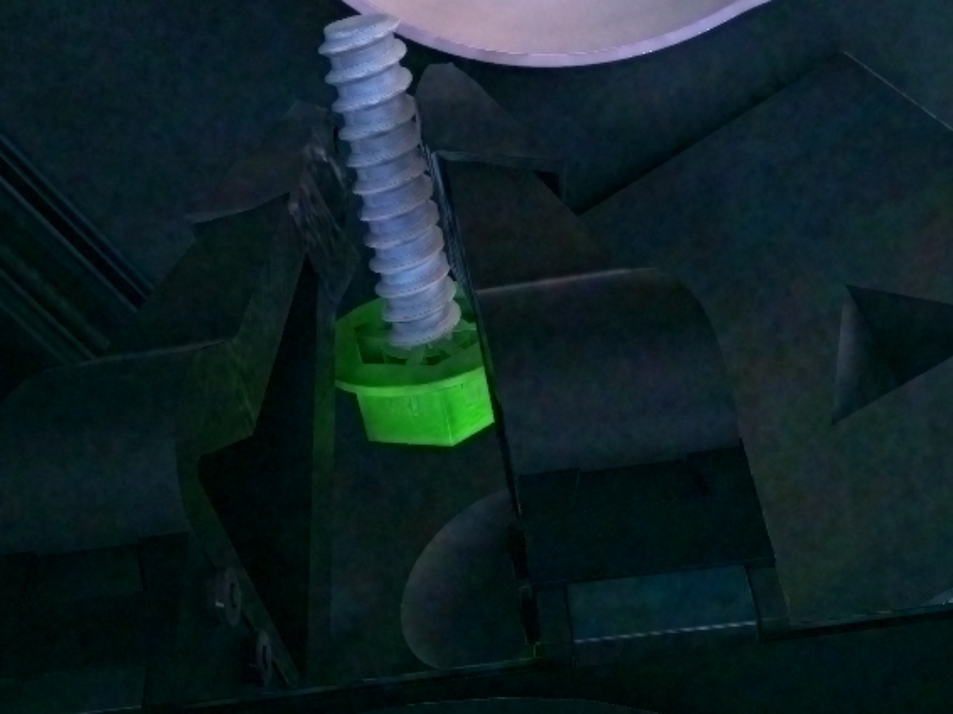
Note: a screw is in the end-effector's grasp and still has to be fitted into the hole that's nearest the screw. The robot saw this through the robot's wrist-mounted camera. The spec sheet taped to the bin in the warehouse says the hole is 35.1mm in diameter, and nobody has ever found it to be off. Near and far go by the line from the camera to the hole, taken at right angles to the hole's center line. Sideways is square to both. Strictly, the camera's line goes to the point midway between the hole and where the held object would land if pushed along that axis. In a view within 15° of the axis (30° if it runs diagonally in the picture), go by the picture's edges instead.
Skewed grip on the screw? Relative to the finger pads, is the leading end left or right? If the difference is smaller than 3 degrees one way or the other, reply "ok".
ok

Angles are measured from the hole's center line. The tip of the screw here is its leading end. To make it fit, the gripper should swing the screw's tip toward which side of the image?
Right

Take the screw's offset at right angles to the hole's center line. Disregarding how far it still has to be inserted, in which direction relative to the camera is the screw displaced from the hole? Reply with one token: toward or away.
away

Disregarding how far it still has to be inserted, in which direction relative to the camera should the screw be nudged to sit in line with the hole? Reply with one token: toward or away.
toward

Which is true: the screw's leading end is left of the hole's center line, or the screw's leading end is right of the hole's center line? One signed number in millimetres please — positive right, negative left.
11

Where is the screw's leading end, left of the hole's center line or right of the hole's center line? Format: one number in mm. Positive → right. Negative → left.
11

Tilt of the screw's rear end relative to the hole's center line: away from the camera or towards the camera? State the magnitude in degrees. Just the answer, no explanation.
0.4 degrees away

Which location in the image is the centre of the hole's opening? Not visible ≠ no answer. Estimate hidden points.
(493, 573)

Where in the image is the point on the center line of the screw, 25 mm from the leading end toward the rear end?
(408, 255)

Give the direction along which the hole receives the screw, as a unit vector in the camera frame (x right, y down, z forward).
[0.53, 0.71, 0.47]

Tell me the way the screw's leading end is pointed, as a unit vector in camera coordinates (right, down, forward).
[0.19, 0.90, 0.39]

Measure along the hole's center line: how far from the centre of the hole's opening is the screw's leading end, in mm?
28 mm

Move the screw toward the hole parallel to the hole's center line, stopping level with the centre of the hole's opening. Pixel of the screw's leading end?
(530, 513)
